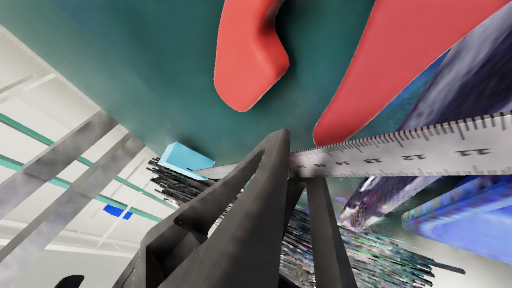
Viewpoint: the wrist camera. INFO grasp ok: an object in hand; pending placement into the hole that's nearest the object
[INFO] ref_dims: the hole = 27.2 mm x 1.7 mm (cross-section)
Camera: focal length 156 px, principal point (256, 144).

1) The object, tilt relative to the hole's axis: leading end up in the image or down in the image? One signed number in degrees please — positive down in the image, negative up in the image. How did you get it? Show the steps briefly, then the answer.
Leading end at (201, 174)
50 mm back along its center line: (214, 173)
If it were straight, that would be at (221, 174)
The difference has a component of 1.1 px up in the image
At about 0.89 px/mm, that's 1.1 / 0.89 = 1.2 mm
Its tail end leans asin(1.2 / 50) = 1° that way, so its leading end points down in the image
=> 1

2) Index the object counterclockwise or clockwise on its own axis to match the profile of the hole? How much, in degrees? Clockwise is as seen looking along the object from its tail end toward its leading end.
Counterclockwise, 1°

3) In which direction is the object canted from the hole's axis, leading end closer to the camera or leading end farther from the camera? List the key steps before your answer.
If it were straight, the object would be seen about 26° from end-on
It's seen about 16° from end-on
Its tail end leans 26 - 16 = 10° closer to the camera, so its leading end points farther from the camera
=> Farther

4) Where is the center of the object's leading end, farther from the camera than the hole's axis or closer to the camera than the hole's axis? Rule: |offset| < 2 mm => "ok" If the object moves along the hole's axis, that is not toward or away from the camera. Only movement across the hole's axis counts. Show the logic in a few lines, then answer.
Leading end at (201, 174), hole at (194, 171)
Gap along the axis ≈ 40.9 mm
Pushed straight in, it lands at (189, 175)
Its miss has a component of 4.9 px closer to the camera
Scale that way ≈ 0.63 px/mm
Offset = 4.9 / 0.63 = 7.8 mm
=> Closer

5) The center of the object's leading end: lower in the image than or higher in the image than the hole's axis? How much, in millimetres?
Lower, 5.2 mm

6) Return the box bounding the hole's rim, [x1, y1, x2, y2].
[186, 167, 201, 175]

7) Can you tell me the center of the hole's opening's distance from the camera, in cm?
27.2 cm

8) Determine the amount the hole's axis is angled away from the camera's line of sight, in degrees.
24°

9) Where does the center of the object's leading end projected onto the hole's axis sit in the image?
(206, 170)
